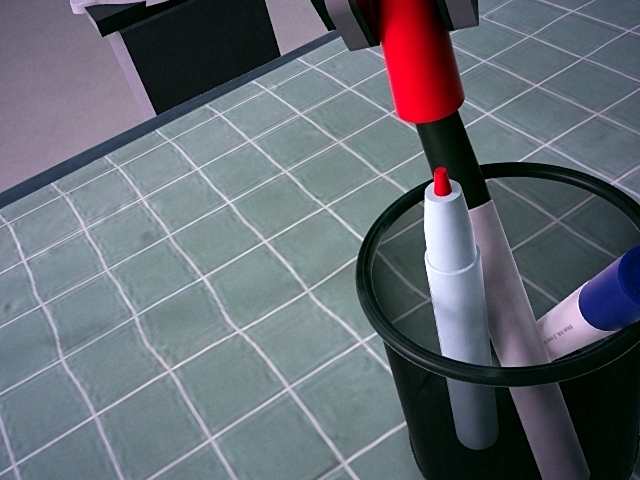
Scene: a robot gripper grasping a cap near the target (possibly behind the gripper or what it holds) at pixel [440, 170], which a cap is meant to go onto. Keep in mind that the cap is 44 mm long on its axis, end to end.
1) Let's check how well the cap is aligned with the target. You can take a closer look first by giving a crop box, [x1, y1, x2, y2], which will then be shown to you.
[320, 0, 560, 240]
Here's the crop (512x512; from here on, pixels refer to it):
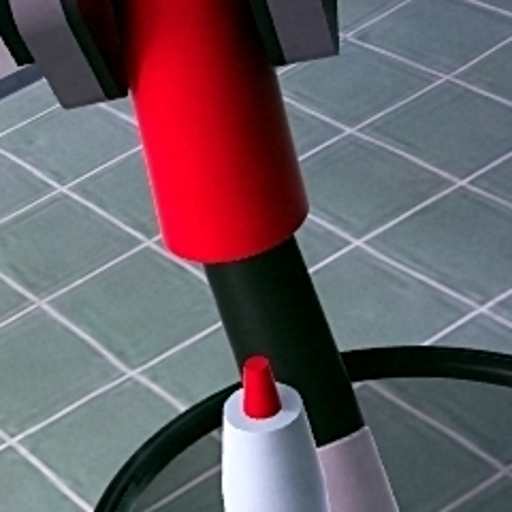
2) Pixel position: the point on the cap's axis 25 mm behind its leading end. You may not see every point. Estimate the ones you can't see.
(188, 20)
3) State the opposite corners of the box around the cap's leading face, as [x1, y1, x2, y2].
[162, 181, 309, 263]
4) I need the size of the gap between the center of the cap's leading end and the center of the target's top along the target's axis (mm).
21.1 mm
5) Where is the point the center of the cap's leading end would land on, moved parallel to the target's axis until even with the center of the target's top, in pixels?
(255, 364)
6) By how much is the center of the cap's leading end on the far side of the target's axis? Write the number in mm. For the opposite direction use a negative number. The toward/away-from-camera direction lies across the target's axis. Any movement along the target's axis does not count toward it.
0.0
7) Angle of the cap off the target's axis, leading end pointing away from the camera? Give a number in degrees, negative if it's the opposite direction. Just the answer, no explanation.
-3
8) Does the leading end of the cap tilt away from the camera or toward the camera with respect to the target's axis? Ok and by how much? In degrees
Toward, 3°
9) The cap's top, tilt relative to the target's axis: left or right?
Left
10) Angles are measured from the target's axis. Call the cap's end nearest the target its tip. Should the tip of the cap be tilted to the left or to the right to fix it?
The tip should be tilted to the left.
